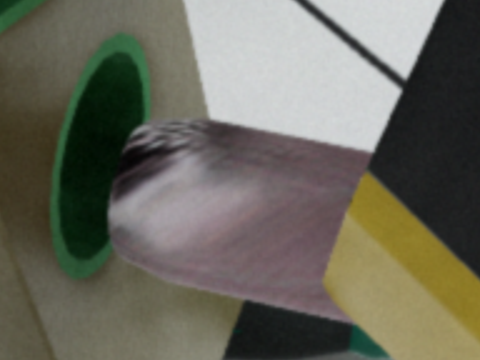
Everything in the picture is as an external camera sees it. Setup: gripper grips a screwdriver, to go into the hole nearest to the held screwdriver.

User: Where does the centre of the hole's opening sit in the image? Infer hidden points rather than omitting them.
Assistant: (103,156)
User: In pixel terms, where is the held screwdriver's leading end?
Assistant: (123,186)
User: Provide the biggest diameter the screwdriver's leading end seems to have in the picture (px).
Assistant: 135 px
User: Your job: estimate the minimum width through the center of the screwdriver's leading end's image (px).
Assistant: 42 px
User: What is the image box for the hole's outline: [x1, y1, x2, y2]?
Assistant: [58, 52, 144, 260]
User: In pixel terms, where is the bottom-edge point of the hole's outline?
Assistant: (81,261)
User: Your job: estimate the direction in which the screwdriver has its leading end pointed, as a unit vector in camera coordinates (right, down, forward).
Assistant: [-0.95, -0.19, 0.25]
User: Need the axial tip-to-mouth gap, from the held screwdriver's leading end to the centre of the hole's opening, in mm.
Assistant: 2 mm
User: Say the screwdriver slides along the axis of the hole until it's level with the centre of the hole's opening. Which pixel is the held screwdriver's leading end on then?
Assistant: (111,183)
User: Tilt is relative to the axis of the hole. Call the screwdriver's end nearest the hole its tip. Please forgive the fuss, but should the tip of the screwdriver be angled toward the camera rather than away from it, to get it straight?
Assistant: No
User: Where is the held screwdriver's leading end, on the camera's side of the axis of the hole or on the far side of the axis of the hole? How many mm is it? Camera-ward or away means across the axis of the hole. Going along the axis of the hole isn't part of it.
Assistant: far side, 4 mm
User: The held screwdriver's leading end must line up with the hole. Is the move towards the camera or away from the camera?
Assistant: towards
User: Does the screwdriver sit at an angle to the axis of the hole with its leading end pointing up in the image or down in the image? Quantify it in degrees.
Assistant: 0°
